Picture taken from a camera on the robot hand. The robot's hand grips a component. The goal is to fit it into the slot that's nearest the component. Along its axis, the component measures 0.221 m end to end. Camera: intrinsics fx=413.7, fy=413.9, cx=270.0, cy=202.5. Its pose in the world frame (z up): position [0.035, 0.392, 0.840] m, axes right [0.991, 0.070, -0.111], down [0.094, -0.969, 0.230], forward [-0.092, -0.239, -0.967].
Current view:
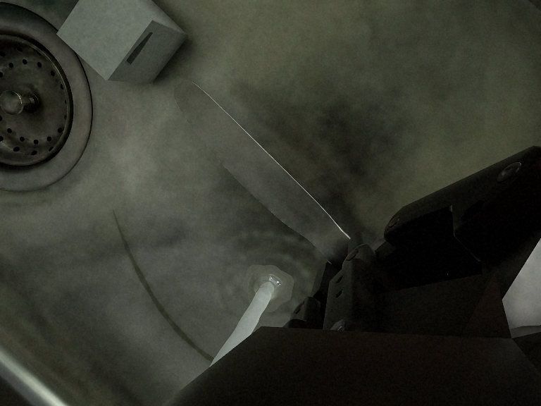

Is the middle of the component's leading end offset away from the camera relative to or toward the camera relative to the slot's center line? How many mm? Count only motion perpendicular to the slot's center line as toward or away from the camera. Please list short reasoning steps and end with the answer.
Leading end at (176, 85), slot at (138, 49)
Gap along the axis ≈ 24.4 mm
Pushed straight in, it lands at (137, 47)
Its miss has a component of 2.1 px toward the camera
Scale that way ≈ 0.88 px/mm
Offset = 2.1 / 0.88 = 2.4 mm
Answer: 2.4 mm toward
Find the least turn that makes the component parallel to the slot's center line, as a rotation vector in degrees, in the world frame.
[7, 8, -1]
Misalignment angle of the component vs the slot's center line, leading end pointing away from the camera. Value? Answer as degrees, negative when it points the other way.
11
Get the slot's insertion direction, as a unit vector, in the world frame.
[-0.78, 0.63, 0.00]
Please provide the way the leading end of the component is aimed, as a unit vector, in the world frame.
[-0.77, 0.61, -0.19]
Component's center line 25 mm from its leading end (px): (213, 122)
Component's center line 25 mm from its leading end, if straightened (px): (215, 122)
